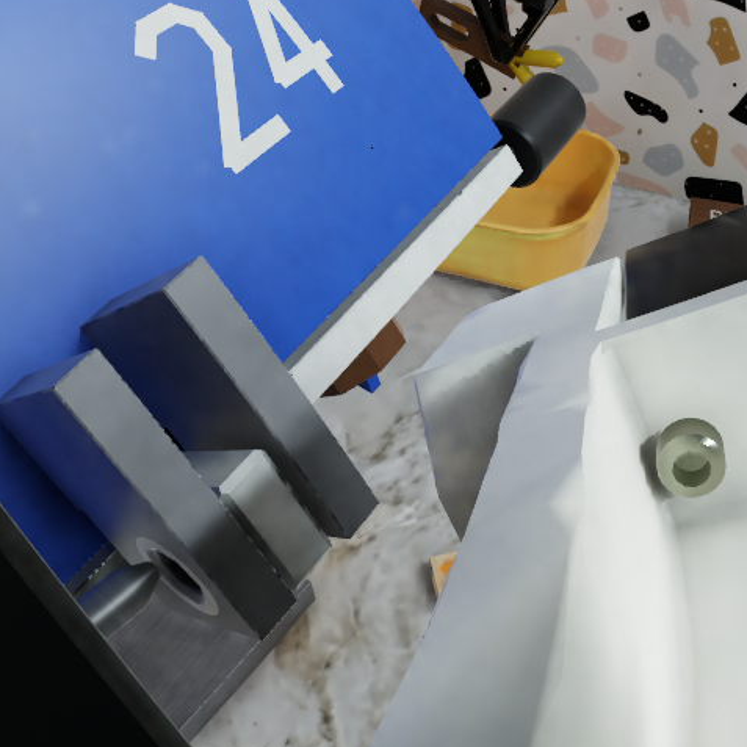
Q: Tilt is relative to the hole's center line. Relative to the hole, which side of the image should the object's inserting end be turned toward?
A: Left

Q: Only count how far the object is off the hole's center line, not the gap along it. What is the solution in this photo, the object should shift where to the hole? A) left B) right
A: B

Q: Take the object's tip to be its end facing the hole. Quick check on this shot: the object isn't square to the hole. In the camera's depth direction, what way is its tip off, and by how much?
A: Toward the camera, 5°

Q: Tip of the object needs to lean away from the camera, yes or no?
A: Yes

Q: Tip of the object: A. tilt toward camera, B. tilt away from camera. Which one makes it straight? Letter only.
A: B

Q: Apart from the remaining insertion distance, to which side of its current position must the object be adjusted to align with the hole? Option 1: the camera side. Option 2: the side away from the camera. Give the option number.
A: 2

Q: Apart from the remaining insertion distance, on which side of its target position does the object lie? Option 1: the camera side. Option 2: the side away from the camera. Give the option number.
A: 1

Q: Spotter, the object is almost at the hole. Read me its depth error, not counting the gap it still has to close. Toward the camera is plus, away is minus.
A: +2.1 mm
